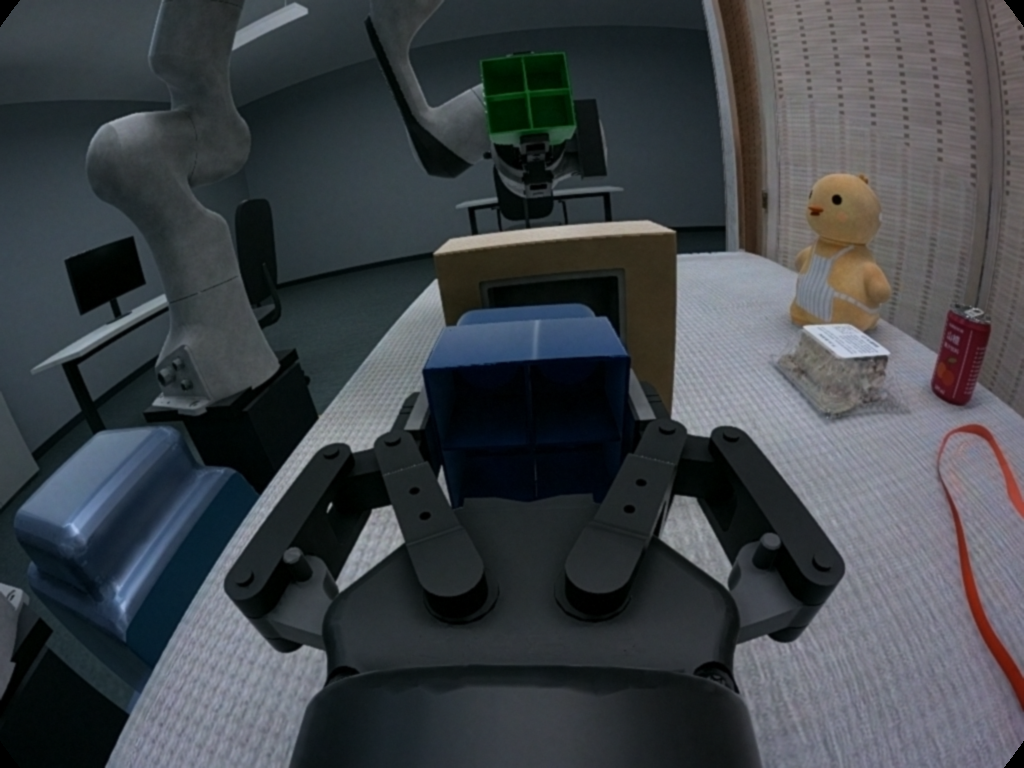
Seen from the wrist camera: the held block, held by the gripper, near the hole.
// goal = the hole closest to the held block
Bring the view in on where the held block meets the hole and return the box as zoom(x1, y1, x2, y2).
zoom(380, 210, 720, 550)
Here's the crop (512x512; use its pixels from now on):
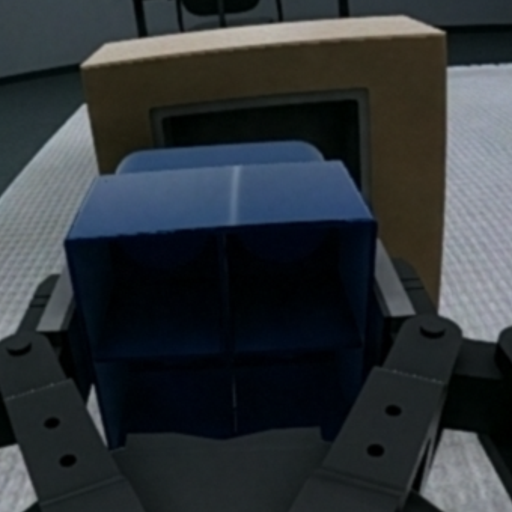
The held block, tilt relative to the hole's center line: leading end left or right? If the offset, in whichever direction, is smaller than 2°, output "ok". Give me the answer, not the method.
ok
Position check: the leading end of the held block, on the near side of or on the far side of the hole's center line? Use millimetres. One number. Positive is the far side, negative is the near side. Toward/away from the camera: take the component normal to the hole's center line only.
0
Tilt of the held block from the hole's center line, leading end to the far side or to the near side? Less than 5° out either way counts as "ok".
ok
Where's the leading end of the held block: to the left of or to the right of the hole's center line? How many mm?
15 mm left
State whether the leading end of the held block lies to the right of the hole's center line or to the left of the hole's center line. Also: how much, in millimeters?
15 mm left
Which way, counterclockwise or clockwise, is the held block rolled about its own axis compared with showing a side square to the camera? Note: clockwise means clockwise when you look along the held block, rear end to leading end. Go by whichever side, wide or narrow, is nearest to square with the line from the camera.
Counterclockwise
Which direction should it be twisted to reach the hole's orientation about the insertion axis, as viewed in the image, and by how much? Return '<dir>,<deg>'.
counterclockwise,2.4
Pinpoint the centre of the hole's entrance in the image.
(268, 198)
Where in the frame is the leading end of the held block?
(225, 240)
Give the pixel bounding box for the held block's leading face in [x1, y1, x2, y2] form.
[112, 138, 324, 329]
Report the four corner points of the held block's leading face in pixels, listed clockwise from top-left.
(112, 152), (324, 138), (323, 319), (138, 329)
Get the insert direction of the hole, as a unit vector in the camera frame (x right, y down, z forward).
[0.03, -0.46, 0.89]
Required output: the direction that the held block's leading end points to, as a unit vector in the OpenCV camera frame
[0.03, -0.47, 0.88]
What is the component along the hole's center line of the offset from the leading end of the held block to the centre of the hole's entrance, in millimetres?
28
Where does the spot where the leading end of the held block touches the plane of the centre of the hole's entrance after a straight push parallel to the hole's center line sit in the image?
(224, 204)
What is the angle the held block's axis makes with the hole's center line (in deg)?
0.7
